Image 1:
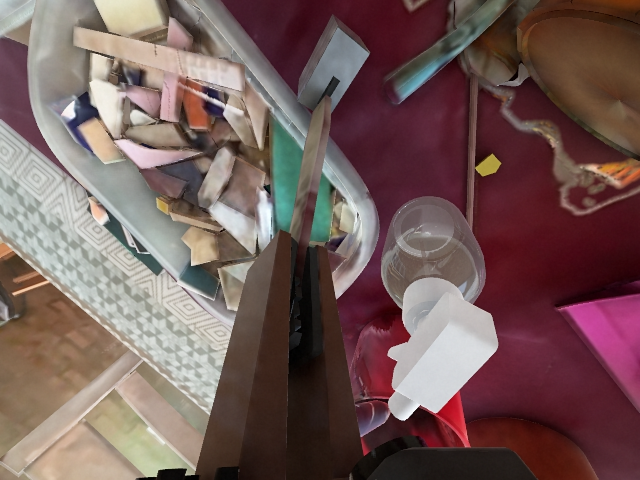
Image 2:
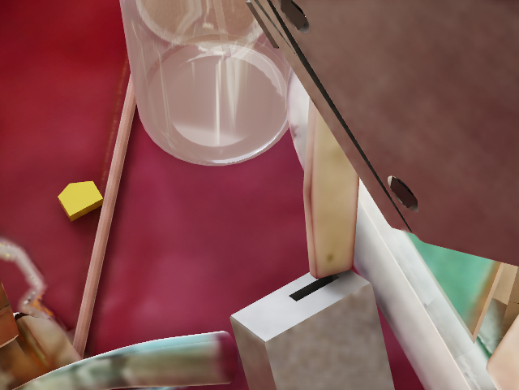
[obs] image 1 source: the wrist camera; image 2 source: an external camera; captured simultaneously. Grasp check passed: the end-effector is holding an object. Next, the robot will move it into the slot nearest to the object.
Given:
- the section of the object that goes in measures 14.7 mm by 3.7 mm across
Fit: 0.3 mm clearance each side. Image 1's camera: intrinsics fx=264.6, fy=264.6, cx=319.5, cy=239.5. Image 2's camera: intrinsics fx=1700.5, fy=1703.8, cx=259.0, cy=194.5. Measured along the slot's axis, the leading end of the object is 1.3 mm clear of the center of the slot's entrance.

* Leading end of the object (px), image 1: [321, 105]
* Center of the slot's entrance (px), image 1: [328, 92]
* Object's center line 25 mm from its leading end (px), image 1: [316, 134]
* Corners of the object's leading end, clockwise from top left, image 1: [326, 93], [331, 98], [317, 115], [312, 111]
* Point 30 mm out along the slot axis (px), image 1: [331, 115]
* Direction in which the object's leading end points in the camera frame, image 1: [0.11, -0.84, 0.53]
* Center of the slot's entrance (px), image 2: [314, 286]
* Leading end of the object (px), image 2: [331, 272]
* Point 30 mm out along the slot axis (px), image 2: [293, 200]
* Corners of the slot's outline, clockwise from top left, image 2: [288, 295], [331, 272], [339, 277], [296, 301]
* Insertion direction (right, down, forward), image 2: [0.21, 0.84, 0.50]
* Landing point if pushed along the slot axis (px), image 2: [332, 275]
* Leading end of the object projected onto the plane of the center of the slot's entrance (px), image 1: [321, 104]
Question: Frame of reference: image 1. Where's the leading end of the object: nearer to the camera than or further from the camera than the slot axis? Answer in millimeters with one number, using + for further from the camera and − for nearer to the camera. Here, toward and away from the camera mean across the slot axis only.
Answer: 5.3
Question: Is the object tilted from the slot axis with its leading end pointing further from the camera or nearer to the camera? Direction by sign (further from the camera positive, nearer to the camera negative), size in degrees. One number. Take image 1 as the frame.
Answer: -10
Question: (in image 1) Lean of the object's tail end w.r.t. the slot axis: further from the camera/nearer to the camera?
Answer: Further
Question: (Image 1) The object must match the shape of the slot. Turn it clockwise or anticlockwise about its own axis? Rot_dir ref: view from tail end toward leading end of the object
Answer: Anticlockwise
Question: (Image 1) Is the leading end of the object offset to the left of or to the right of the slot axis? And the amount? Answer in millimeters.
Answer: 4.2 mm left
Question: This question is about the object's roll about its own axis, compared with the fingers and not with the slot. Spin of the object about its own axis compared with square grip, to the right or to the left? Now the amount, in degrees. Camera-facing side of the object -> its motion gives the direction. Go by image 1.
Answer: 1 degree right
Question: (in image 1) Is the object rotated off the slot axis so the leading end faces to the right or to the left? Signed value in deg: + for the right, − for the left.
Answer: 9
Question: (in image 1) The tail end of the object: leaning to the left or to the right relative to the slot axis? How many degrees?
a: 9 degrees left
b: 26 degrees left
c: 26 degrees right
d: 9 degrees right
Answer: a
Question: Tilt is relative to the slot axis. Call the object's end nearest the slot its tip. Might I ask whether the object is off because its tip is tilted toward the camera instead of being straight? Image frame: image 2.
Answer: Yes
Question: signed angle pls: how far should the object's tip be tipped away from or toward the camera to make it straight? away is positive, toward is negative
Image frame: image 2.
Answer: +6°
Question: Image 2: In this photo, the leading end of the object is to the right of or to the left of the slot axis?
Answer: Right
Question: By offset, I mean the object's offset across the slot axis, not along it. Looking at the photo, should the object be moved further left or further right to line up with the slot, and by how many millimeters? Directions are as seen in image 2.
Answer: Further left, 5.9 mm
